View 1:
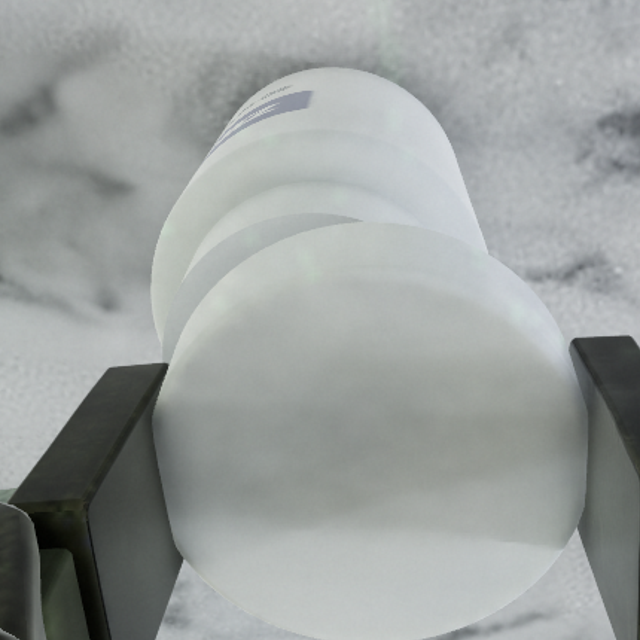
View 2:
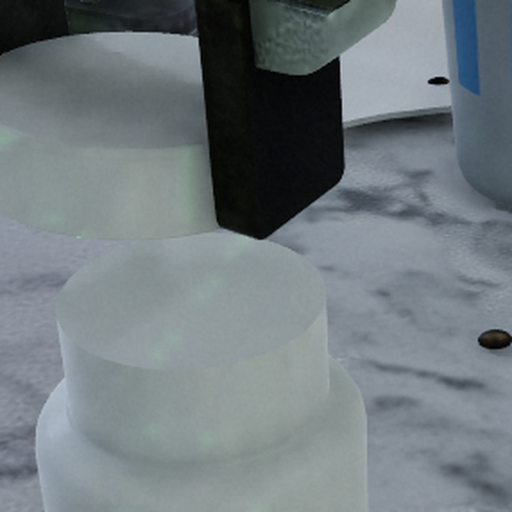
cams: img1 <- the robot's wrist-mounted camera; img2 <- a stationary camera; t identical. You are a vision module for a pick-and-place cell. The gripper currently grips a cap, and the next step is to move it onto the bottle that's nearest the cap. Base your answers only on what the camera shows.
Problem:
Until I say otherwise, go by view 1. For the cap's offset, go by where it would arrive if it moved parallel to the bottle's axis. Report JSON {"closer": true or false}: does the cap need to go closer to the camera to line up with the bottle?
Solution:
{"closer": false}
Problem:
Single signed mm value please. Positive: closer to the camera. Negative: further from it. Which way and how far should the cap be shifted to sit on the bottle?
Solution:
-2
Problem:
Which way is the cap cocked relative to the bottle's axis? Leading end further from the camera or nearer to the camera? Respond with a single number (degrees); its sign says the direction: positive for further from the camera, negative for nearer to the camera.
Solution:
-4
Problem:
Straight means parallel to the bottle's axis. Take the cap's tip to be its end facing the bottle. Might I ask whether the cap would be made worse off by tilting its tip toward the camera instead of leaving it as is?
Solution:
Yes
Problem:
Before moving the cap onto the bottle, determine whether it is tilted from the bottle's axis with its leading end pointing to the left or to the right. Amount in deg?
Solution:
0°
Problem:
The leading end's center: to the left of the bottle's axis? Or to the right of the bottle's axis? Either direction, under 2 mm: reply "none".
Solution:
right
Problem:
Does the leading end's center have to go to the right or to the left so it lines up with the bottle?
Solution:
left
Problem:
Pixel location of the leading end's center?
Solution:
(372, 414)
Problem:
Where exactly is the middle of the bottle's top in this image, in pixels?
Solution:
(316, 362)
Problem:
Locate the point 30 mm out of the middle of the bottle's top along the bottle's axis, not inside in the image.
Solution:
(305, 470)
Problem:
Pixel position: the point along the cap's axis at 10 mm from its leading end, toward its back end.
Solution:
(372, 460)
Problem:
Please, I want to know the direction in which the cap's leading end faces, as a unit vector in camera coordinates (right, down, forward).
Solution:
[-0.02, -0.48, 0.88]
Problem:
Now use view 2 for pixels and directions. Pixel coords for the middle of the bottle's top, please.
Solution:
(193, 295)
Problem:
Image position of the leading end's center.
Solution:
(137, 170)
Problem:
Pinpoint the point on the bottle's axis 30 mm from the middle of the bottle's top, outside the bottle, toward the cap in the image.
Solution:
(177, 119)
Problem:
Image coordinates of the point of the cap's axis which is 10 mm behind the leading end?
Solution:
(134, 107)
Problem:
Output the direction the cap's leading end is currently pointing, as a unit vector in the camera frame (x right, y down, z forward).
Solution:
[-0.09, 0.88, 0.46]
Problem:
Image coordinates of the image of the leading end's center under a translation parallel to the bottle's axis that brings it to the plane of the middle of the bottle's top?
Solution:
(149, 286)
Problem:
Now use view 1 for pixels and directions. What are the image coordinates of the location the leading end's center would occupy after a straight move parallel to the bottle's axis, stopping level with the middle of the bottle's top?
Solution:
(371, 348)
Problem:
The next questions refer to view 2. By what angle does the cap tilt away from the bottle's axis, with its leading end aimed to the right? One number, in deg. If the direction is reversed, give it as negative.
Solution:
-3
